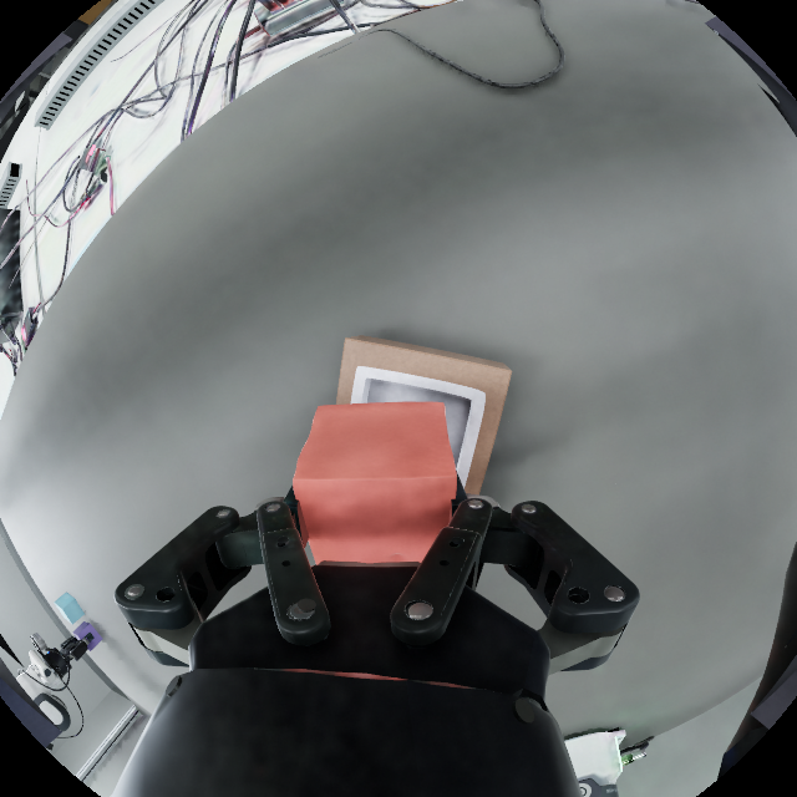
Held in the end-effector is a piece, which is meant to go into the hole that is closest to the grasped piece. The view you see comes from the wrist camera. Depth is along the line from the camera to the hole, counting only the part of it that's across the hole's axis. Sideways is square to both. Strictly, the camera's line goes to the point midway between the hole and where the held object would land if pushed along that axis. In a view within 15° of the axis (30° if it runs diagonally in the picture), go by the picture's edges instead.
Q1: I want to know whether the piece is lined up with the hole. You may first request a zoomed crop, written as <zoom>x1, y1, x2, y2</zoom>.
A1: <zoom>260, 290, 530, 560</zoom>
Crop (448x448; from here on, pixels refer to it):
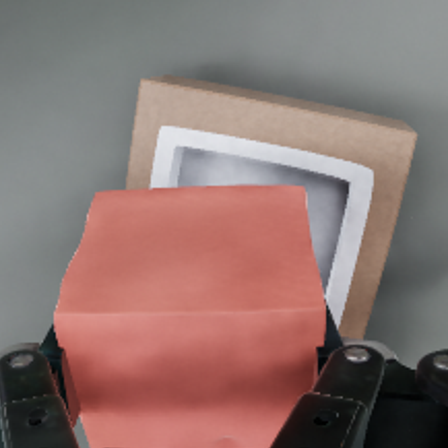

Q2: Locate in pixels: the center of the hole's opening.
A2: [248, 242]

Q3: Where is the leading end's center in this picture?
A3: [204, 269]

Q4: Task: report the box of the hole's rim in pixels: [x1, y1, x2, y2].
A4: [151, 142, 357, 335]

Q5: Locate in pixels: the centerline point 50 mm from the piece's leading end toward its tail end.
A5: [202, 382]

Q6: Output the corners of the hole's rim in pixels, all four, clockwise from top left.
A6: [173, 142], [357, 180], [318, 335], [151, 296]

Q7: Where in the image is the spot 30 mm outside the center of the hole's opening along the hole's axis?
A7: [236, 273]

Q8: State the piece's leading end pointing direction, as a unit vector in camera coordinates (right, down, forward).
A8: [-0.02, -0.44, 0.90]

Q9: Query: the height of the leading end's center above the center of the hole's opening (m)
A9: 0.0275 m

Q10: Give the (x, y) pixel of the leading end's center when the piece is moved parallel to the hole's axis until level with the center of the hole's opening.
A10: [220, 241]

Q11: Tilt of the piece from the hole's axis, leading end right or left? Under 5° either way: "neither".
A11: Left

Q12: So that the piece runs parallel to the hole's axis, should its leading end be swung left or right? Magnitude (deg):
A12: Right, 15.2°

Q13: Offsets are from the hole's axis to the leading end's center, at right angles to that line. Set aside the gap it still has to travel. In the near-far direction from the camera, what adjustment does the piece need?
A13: Move it nearer the camera.

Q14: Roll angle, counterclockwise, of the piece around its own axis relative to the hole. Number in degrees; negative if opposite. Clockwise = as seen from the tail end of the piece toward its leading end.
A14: 10.2

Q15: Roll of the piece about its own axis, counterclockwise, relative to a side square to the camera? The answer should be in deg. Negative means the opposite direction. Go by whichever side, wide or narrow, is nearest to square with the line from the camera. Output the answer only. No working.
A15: 3.5

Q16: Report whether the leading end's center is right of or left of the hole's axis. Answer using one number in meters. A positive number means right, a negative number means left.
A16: -0.0095

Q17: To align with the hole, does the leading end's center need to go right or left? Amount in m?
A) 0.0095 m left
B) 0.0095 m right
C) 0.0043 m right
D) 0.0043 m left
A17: B

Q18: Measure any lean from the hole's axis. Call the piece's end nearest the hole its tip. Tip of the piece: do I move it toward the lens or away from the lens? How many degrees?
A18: Away from the lens, 8.0°

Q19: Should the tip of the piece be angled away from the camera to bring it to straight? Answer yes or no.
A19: yes
